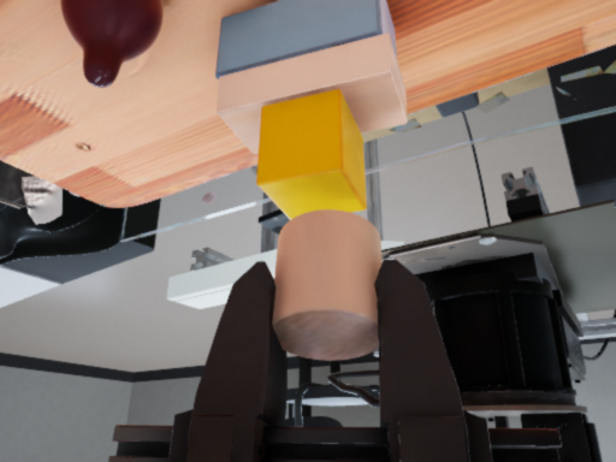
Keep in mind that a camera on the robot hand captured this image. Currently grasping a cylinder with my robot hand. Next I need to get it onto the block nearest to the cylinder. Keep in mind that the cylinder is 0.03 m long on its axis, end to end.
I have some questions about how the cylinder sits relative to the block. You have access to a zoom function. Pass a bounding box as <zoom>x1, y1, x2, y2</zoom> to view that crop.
<zoom>160, 40, 510, 390</zoom>
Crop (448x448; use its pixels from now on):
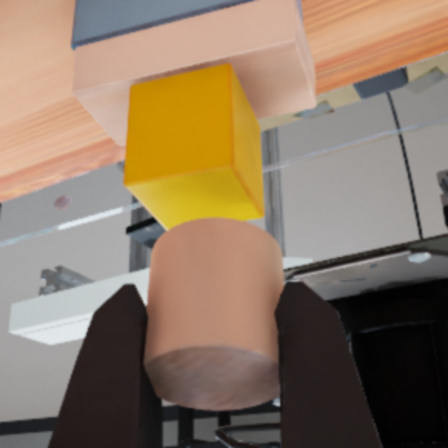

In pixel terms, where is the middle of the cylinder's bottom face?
(216, 257)

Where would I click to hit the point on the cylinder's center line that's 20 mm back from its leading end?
(215, 335)

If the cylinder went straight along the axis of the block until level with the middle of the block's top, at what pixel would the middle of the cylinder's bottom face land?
(215, 181)

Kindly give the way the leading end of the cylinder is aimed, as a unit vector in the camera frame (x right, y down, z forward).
[0.04, -0.79, 0.61]

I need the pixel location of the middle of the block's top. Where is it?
(197, 203)

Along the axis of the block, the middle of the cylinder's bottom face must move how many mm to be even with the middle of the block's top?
19.6 mm

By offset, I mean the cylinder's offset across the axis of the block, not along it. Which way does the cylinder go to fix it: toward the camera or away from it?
Away from the camera, 11.4 mm.

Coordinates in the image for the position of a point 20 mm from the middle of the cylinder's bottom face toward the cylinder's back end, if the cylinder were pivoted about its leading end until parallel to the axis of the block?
(217, 345)

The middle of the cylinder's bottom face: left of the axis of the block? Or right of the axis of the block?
Right

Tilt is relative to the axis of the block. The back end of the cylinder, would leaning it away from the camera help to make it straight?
Yes

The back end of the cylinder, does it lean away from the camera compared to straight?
No

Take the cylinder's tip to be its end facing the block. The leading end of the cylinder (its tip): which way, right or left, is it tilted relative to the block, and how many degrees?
Right, 2°

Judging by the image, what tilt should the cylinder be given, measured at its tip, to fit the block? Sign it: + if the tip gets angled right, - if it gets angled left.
-2°

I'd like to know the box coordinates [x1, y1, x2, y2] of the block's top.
[121, 165, 265, 233]

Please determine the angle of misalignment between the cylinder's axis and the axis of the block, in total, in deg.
14
